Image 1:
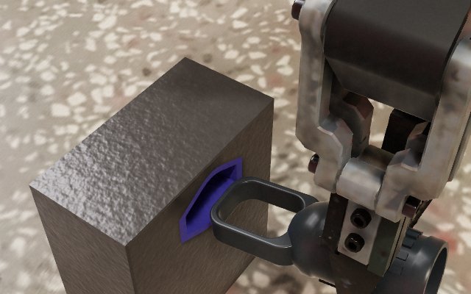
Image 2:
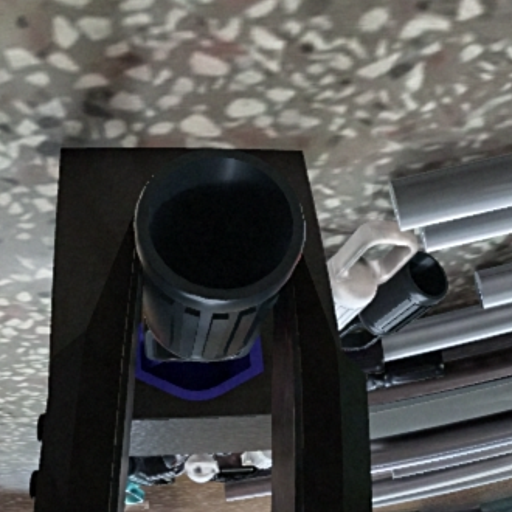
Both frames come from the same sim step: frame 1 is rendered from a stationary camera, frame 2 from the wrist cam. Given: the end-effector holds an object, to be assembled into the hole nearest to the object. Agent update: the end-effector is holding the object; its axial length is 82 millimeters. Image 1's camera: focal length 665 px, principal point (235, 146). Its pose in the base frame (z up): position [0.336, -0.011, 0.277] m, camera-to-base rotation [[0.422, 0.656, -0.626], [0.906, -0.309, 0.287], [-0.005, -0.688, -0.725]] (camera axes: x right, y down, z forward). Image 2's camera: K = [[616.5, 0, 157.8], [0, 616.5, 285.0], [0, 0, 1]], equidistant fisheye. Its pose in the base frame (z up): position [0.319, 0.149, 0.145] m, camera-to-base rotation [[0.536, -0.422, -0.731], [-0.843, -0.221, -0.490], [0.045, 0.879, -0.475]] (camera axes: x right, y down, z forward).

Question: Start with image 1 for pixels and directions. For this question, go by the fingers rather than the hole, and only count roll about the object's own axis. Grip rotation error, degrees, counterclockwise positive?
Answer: +4.4°

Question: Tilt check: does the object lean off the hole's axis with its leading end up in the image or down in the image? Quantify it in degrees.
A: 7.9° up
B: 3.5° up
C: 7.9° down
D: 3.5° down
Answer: C

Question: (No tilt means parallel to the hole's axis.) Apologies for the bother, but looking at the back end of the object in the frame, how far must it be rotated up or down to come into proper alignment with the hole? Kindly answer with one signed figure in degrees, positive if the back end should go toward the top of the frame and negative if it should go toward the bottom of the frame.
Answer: -7.9°

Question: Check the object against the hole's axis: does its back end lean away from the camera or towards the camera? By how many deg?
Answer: Towards, 5.7°

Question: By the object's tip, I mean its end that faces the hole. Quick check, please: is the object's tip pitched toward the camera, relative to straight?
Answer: No

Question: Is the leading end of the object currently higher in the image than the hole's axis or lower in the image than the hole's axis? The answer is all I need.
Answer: Higher
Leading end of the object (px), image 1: (223, 203)
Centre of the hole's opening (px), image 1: (212, 198)
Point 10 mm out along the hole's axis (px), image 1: (233, 210)
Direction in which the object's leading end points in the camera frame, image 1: [-0.84, -0.27, 0.48]
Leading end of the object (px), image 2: (195, 344)
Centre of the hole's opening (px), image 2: (195, 350)
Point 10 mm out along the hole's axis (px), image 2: (199, 336)
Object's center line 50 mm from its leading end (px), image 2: (207, 286)
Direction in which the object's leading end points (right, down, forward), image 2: [0.01, 0.33, 0.94]
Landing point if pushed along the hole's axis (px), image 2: (193, 351)
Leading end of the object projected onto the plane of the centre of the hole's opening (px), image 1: (213, 197)
